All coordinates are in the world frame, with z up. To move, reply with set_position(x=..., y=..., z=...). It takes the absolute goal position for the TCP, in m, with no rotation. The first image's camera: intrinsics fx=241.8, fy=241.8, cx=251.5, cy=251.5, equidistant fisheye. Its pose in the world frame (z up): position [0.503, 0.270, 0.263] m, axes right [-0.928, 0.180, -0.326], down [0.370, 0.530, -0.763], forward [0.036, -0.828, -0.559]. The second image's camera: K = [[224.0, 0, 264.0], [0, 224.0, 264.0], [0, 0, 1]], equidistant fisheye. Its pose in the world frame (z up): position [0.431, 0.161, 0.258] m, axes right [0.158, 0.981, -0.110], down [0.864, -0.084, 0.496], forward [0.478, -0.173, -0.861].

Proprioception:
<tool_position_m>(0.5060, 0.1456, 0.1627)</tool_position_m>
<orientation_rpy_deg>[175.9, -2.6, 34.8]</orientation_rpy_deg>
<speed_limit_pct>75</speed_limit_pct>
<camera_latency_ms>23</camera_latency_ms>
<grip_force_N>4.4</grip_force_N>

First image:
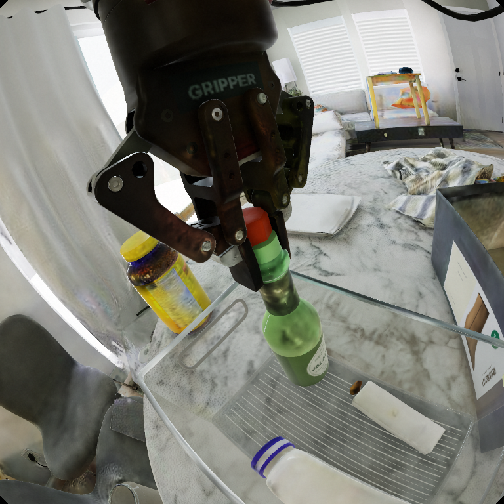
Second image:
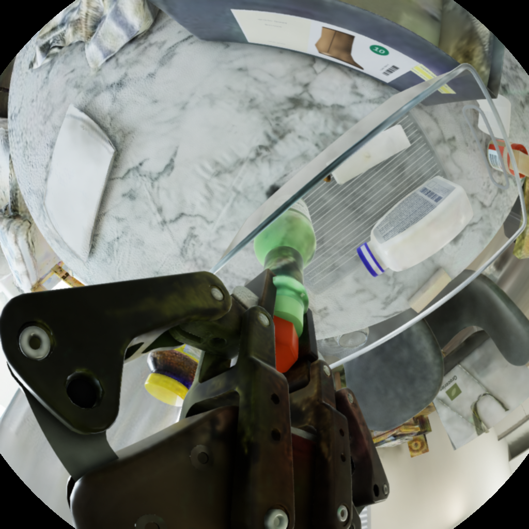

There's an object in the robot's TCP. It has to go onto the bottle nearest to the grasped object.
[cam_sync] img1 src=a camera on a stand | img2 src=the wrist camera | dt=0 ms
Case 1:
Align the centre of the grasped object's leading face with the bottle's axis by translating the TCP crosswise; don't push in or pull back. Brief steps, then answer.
Now at (0.5060, 0.1456, 0.1627)
Move by (-0.0027, 0.0034, 0.0000)
x: 0.5060 - 0.0027 = 0.5033
y: 0.1456 + 0.0034 = 0.1490
z: 0.1627 + 0.0000 = 0.1627
=> set_position(x=0.5033, y=0.1490, z=0.1627)

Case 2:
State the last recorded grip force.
4.4 N
